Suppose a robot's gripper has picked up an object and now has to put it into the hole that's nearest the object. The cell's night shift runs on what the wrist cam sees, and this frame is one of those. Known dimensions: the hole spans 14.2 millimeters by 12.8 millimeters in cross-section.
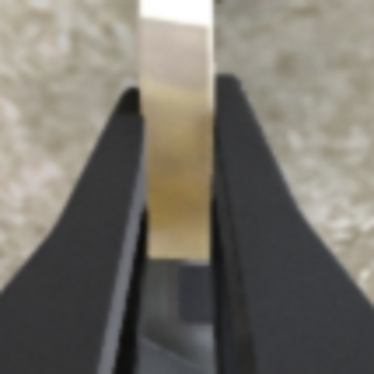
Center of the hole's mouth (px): (220,294)
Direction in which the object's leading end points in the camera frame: [-0.02, 0.65, 0.76]
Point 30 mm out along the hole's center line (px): (239,150)
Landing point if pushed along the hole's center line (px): (178,273)

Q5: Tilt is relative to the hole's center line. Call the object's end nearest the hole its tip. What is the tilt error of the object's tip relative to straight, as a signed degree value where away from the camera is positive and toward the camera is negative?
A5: +7°

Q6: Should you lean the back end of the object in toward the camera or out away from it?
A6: away

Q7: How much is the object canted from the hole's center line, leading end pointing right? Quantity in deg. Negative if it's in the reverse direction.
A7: 3

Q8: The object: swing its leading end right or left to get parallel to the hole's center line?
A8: Left

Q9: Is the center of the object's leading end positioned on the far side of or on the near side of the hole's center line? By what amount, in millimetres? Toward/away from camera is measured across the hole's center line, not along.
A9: Far side, 4 mm

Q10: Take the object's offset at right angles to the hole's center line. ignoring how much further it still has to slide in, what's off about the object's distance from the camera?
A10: it's too far
